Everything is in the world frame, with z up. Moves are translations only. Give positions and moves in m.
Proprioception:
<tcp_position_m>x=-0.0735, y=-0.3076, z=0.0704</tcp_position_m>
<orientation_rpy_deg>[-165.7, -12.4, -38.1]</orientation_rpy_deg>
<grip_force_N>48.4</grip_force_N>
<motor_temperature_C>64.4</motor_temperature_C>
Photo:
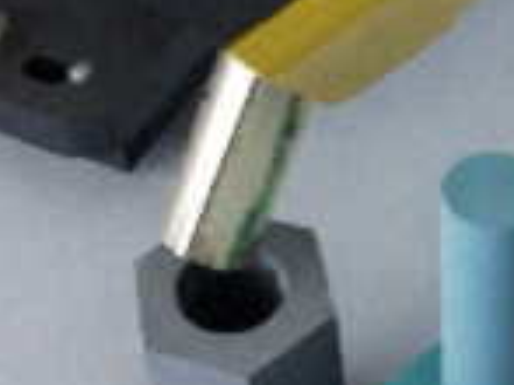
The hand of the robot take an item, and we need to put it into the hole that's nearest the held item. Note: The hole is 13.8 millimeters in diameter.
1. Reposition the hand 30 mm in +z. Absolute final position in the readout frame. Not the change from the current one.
x=-0.0735, y=-0.3076, z=0.1004
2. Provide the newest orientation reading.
[-165.7, -12.4, -38.1]
